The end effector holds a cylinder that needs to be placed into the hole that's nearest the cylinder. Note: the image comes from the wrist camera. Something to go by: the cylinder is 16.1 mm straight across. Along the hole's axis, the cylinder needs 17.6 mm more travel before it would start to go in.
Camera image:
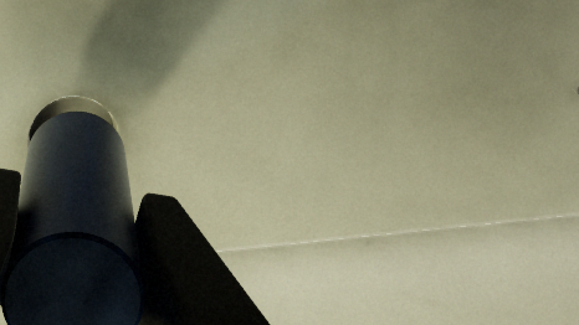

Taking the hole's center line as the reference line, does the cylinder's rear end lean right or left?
left
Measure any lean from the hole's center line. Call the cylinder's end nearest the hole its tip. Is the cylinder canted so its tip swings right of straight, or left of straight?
Right
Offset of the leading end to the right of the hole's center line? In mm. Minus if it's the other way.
-0.3
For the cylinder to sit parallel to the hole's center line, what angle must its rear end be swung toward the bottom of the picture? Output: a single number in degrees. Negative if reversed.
-9.1
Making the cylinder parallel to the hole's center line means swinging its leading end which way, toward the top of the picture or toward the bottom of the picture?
down
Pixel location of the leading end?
[76, 157]
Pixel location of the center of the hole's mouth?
[74, 142]
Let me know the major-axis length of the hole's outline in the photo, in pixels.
92 px
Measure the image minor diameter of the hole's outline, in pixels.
90 px
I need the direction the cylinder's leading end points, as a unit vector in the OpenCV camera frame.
[0.00, -0.25, 0.97]
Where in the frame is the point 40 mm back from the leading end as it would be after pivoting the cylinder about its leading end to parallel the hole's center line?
[90, 214]
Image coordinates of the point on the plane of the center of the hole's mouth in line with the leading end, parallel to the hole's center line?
[72, 141]
